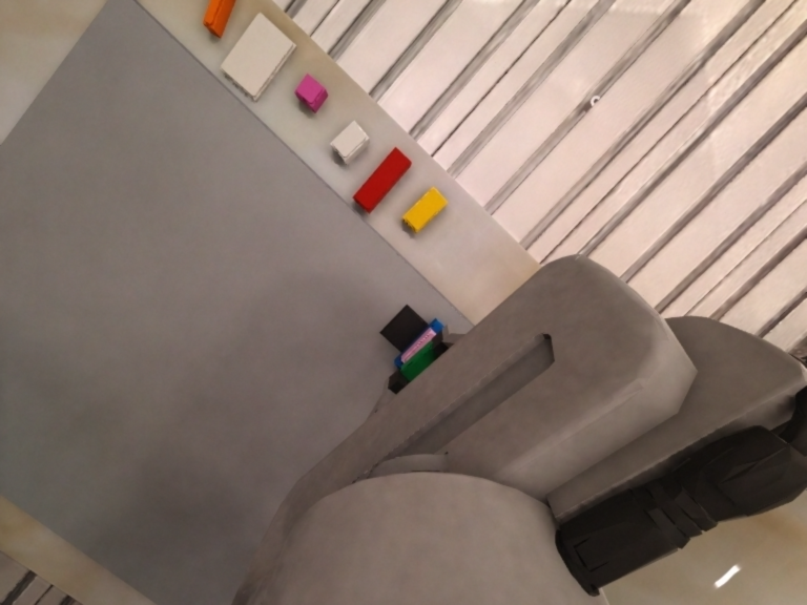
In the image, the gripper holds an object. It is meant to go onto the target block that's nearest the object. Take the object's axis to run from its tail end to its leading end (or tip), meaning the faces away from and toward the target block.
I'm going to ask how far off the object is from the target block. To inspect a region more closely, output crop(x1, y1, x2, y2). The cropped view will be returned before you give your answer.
crop(370, 290, 480, 400)
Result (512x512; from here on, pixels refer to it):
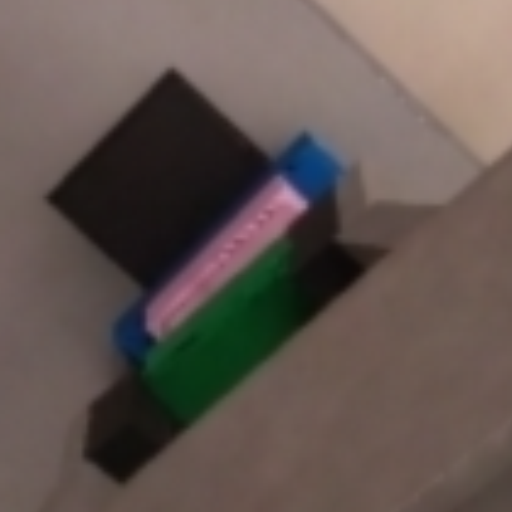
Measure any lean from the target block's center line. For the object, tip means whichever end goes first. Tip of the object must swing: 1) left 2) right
1
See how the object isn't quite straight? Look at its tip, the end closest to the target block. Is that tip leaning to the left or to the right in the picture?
Right
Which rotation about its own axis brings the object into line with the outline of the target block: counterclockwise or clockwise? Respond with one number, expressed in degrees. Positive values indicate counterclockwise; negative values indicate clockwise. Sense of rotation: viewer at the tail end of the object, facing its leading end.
+1
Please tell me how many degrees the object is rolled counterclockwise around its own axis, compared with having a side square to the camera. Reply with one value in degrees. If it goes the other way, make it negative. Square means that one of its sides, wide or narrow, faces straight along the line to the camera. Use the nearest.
-36
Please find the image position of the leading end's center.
(262, 321)
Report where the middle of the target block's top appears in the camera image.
(251, 295)
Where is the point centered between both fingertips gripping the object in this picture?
(252, 316)
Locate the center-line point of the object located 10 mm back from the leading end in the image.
(256, 353)
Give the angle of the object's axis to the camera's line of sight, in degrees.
26°
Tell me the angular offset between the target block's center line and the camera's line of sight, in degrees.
18°
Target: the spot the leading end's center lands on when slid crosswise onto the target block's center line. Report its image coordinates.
(262, 336)
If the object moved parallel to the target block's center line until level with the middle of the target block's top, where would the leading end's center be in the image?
(251, 281)
